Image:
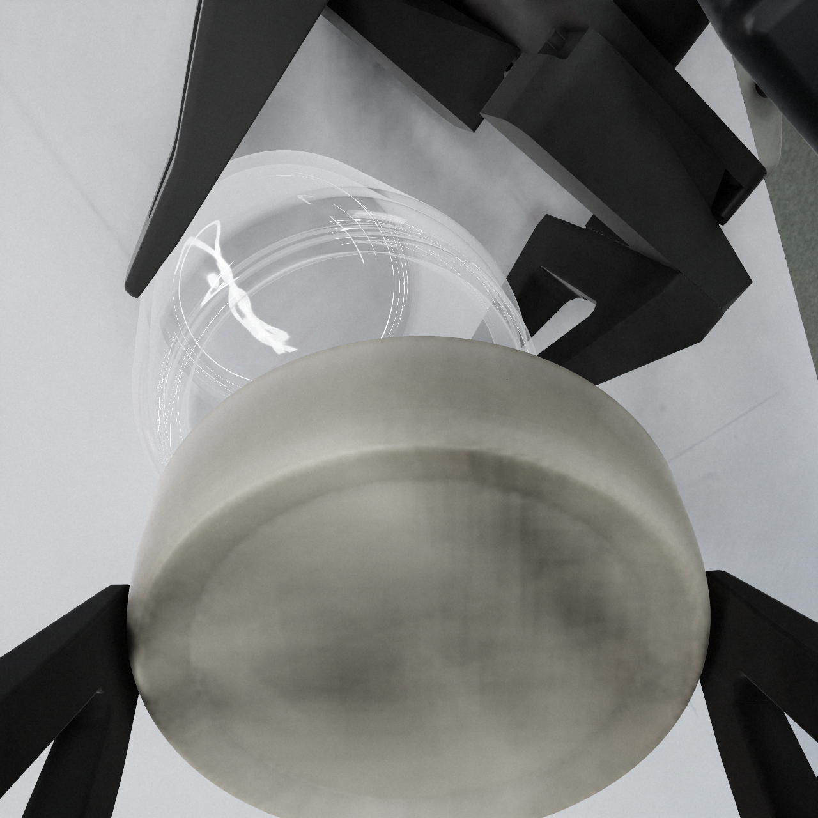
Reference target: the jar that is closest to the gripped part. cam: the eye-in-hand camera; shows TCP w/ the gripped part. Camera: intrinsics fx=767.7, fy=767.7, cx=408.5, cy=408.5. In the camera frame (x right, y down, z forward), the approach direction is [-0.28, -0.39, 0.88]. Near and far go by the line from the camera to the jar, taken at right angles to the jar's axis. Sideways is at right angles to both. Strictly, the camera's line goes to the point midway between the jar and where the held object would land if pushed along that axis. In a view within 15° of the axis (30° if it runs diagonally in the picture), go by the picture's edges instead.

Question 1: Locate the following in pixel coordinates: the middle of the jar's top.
(366, 433)

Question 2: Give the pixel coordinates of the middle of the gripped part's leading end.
(416, 576)

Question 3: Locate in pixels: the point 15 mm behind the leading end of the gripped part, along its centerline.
(419, 650)

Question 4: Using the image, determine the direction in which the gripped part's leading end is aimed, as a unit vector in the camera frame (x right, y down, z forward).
[-0.02, -0.51, 0.86]

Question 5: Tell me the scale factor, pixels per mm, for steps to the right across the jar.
5.3

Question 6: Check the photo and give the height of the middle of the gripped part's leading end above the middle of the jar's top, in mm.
30.7

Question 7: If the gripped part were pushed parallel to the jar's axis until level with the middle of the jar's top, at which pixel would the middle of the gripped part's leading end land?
(370, 484)

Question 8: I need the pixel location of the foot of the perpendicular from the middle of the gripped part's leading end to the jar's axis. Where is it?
(413, 517)

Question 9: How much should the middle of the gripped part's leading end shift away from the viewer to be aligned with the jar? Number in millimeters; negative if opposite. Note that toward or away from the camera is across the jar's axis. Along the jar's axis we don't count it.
-10.3

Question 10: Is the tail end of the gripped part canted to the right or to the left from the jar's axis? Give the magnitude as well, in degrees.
16.4° left

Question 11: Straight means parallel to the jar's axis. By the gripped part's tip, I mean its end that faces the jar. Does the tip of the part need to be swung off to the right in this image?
No.

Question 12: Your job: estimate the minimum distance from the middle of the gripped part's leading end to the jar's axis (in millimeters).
11.0
